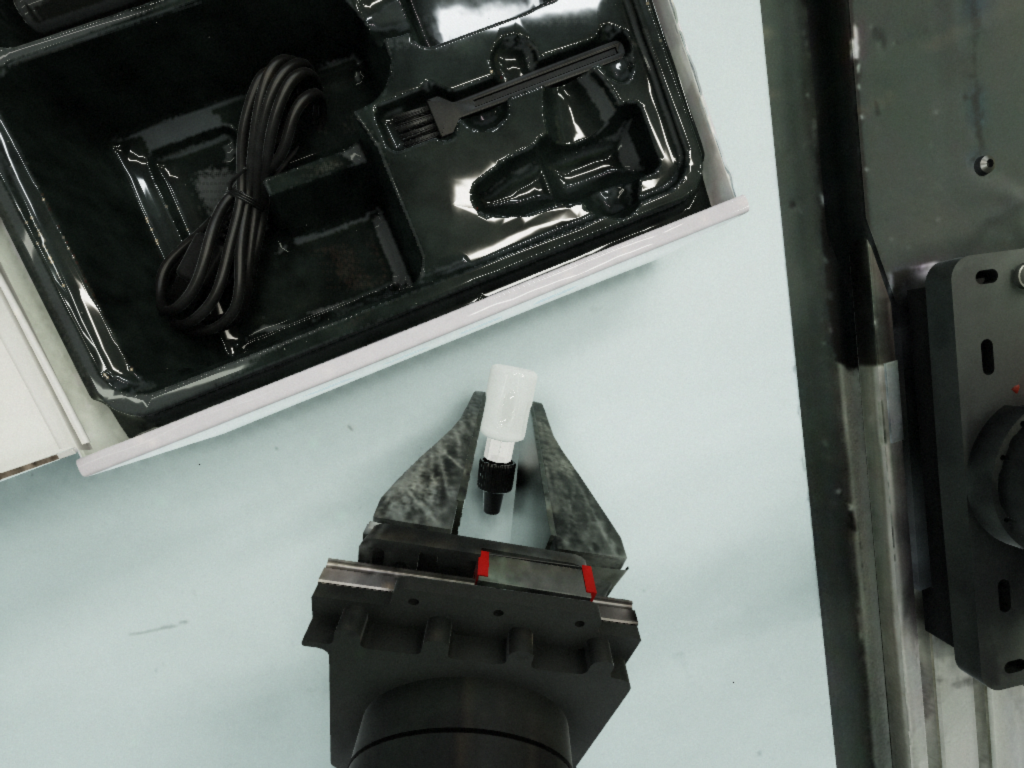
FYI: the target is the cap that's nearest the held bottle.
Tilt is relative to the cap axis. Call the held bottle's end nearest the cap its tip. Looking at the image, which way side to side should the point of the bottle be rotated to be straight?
Right

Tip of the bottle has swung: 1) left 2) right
1

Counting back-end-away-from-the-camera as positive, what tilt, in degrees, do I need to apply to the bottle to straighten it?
3 degrees

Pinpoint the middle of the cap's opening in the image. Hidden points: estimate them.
[497, 460]

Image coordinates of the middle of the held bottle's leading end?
[497, 458]

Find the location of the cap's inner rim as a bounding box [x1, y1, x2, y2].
[482, 456, 513, 465]

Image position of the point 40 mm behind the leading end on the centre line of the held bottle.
[514, 369]

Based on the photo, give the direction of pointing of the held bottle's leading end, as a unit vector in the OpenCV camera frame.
[-0.19, 0.98, 0.10]

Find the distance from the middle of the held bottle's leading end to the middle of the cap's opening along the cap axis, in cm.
0.10 cm
